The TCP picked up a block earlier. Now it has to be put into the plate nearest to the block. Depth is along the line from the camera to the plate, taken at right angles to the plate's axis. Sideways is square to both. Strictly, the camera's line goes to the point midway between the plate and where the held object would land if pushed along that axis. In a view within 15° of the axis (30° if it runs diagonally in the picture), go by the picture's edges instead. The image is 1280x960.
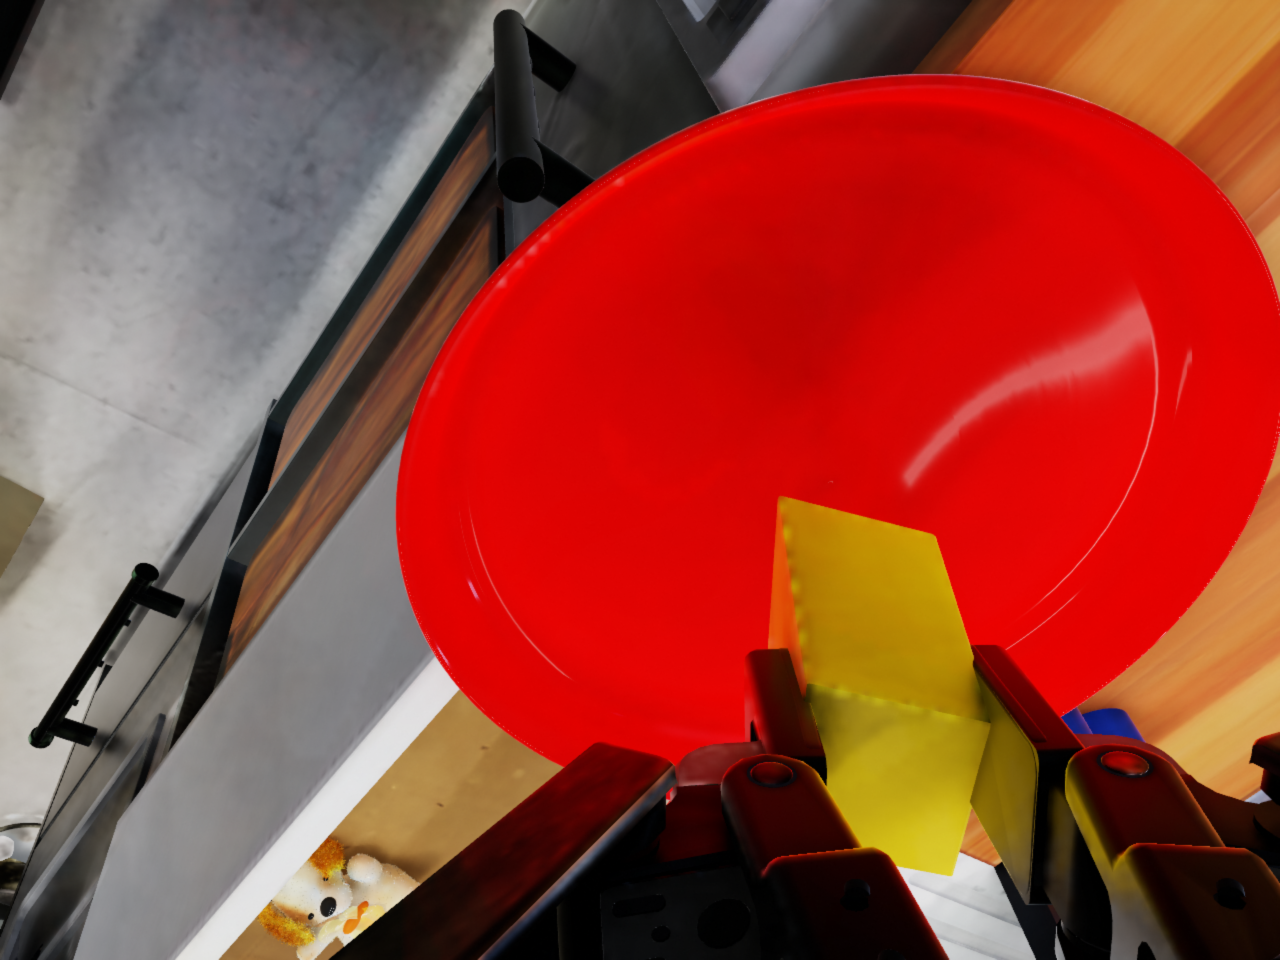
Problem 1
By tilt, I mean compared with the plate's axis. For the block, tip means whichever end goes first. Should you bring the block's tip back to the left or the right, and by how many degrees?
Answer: The left, 7°

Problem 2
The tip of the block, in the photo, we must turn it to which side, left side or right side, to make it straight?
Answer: left

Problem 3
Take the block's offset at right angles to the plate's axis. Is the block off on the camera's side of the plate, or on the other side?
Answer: the camera's side

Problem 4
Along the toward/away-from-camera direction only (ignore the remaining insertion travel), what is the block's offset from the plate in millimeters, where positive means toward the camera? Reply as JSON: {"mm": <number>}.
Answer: {"mm": 13.7}

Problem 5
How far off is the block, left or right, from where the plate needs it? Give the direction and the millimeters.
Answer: 4.8 mm left

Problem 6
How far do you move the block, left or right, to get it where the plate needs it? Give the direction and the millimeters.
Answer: 4.8 mm right

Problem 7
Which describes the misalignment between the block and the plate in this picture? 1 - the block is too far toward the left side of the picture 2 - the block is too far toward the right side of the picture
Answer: 1
